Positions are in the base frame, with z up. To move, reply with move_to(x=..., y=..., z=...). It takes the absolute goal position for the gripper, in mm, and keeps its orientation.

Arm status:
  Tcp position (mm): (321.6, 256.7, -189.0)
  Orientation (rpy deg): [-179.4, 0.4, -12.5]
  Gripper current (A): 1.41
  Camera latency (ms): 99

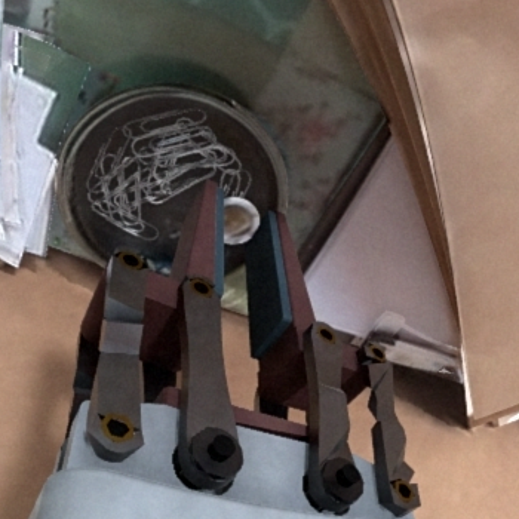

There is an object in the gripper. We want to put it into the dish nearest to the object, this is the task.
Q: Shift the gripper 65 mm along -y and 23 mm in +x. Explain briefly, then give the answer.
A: Now at (321.6, 256.7, -189.0)
Move by (23.0, -65.0, 0.0)
x: 321.6 + 23.0 = 344.6
y: 256.7 - 65.0 = 191.7
z: -189.0 + 0.0 = -189.0
Answer: move_to(x=344.6, y=191.7, z=-189.0)
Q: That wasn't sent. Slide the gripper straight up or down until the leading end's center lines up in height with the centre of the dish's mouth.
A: move_to(x=321.6, y=256.7, z=-192.2)
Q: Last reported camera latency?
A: 99 ms
